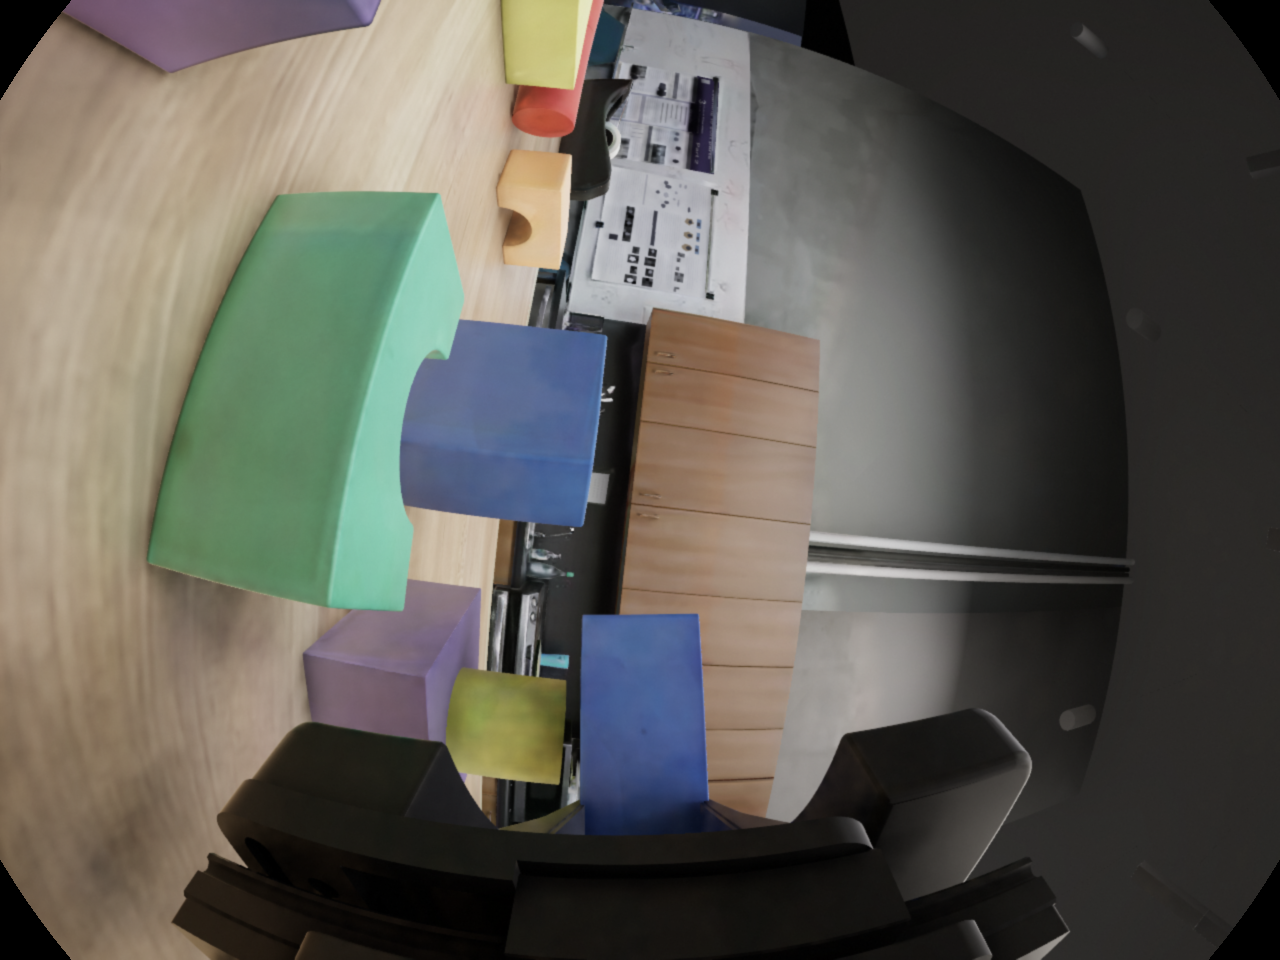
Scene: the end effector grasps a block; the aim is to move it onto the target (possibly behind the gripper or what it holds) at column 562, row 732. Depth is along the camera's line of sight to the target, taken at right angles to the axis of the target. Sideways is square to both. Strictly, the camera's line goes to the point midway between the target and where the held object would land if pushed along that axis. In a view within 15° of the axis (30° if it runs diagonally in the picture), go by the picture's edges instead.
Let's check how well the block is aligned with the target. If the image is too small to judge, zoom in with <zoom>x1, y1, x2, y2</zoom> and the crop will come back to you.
<zoom>380, 540, 780, 940</zoom>
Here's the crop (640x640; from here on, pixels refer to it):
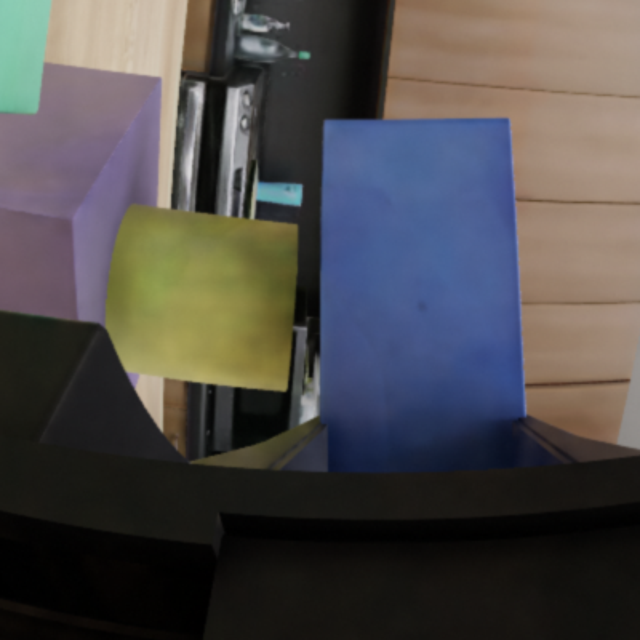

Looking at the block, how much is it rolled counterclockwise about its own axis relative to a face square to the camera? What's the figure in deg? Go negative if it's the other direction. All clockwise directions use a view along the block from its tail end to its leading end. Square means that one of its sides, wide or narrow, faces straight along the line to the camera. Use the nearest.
-1.7

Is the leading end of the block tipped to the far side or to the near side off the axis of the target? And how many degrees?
far side, 9.1°

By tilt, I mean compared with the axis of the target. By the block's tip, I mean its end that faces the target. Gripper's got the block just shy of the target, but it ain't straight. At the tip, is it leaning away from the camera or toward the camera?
Away
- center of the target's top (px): [292, 307]
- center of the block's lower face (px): [337, 320]
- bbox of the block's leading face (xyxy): [319, 115, 351, 515]
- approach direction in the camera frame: [-0.99, -0.11, -0.12]
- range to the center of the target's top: 18.8 cm
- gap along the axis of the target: 10.2 mm
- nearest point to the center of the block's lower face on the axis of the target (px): [338, 311]
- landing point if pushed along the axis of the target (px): [291, 316]
